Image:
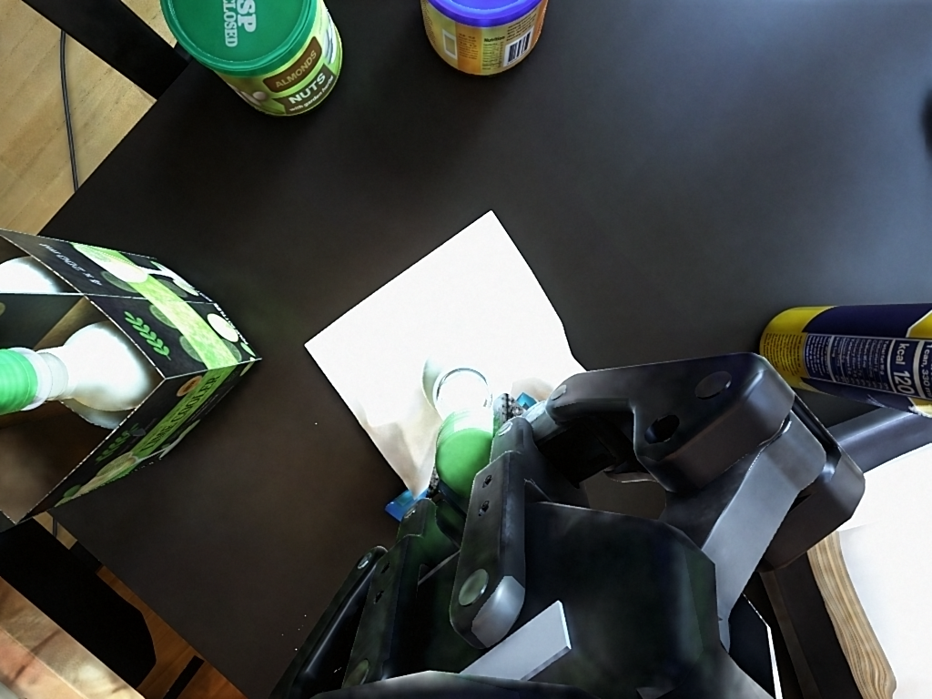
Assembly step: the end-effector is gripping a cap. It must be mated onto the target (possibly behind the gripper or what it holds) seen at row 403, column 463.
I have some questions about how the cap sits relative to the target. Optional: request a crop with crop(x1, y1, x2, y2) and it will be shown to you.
crop(380, 310, 590, 520)
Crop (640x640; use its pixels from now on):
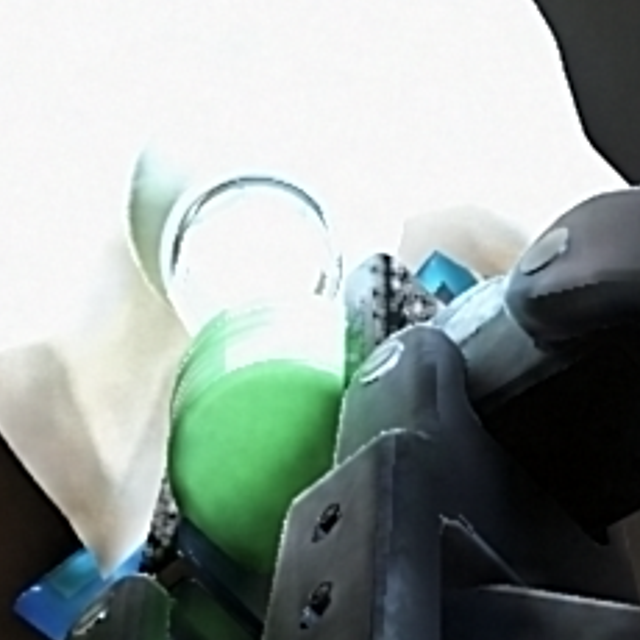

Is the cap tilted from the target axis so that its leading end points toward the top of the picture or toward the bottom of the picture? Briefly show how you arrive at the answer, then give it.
Leading end at (286, 396)
10 mm back along its center line: (287, 438)
If it were straight, that would be at (286, 422)
The difference has a component of 16.5 px toward the bottom of the picture
At about 9.11 px/mm, that's 16.5 / 9.11 = 1.8 mm
Its tail end leans asin(1.8 / 10) = 10° that way, so its leading end points toward the top of the picture
=> Up

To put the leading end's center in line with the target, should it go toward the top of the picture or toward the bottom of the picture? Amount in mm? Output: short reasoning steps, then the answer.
Leading end at (286, 396), target at (254, 284)
Gap along the axis ≈ 9.4 mm
Pushed straight on, it lands at (286, 374)
Its miss has a component of 89.8 px toward the bottom of the picture
Scale that way ≈ 8.11 px/mm
Offset = 89.8 / 8.11 = 11.1 mm
=> Up, 11.1 mm

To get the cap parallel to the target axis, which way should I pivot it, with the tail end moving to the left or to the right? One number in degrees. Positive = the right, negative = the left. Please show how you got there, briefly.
Leading end at (286, 396)
10 mm back along its center line: (287, 438)
If it were straight, that would be at (286, 422)
The difference has a component of 0.8 px to the right
At about 9.3 px/mm, that's 0.8 / 9.3 = 0.1 mm
Its tail end leans asin(0.1 / 10) = 1° that way, so its leading end points to the left
=> -1

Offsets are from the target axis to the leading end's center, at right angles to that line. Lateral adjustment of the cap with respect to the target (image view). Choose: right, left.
Left

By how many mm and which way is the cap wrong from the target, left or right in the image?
3.9 mm right
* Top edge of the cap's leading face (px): (286, 290)
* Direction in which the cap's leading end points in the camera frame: [0.01, -0.25, 0.97]
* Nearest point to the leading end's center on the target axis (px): (252, 301)
